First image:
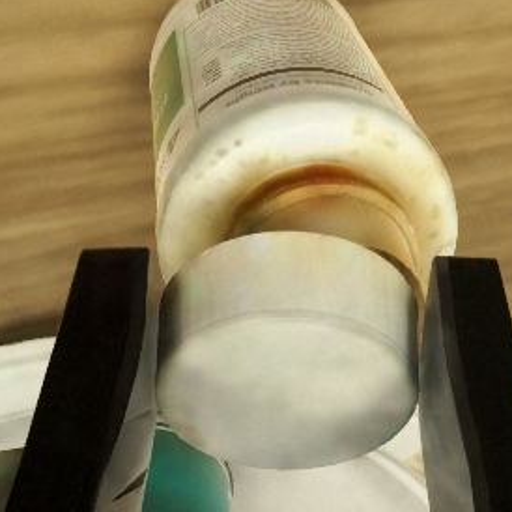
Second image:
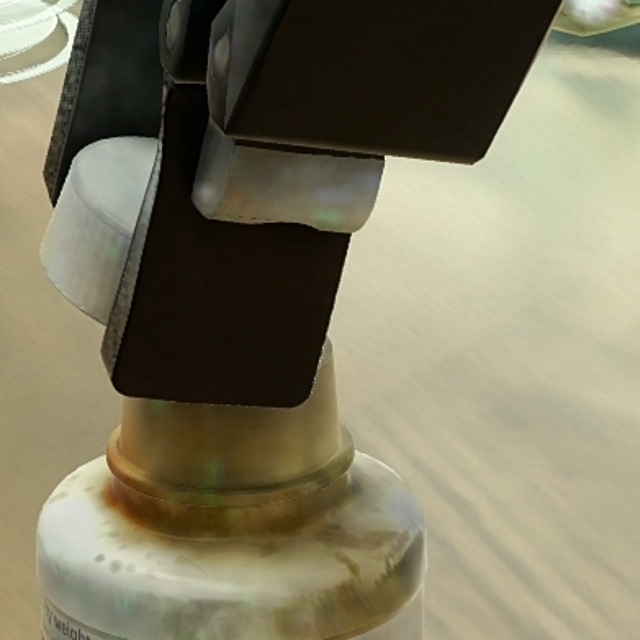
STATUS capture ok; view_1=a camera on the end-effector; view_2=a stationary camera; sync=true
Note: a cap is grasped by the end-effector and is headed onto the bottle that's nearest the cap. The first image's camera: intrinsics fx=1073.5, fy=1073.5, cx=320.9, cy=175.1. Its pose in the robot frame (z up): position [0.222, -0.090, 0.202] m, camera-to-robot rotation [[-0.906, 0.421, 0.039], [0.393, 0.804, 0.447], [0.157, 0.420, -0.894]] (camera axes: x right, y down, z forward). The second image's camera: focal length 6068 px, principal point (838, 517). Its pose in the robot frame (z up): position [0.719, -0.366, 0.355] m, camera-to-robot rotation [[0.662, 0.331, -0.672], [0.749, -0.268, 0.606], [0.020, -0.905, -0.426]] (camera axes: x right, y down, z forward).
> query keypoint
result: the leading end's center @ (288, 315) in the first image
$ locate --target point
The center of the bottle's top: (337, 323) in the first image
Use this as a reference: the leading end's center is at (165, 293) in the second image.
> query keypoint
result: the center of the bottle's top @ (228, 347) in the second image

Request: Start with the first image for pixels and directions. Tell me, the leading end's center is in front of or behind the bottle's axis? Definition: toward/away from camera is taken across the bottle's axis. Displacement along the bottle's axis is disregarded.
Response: In front
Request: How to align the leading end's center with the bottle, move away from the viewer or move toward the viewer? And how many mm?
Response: Away, 9.6 mm
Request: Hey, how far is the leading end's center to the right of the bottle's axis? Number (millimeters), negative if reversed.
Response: -5.2
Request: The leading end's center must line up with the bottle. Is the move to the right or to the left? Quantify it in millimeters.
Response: Right, 5.2 mm
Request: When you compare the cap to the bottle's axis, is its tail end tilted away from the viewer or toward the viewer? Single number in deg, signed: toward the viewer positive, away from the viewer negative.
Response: -15
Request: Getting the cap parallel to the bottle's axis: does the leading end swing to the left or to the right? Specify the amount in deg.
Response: Left, 11°
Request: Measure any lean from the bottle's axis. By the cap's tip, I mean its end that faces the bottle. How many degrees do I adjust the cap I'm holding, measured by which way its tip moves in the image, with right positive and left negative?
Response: -11°
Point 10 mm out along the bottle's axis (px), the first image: (352, 371)
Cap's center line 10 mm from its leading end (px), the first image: (287, 391)
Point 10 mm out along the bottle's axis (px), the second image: (226, 261)
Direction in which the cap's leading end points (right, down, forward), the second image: [-0.34, 0.83, 0.43]
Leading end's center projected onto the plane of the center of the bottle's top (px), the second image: (167, 381)
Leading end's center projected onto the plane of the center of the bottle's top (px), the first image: (277, 269)
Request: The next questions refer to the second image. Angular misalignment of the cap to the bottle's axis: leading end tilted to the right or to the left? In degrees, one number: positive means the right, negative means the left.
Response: -19
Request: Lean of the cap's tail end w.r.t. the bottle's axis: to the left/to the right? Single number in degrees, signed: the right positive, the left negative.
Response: 19
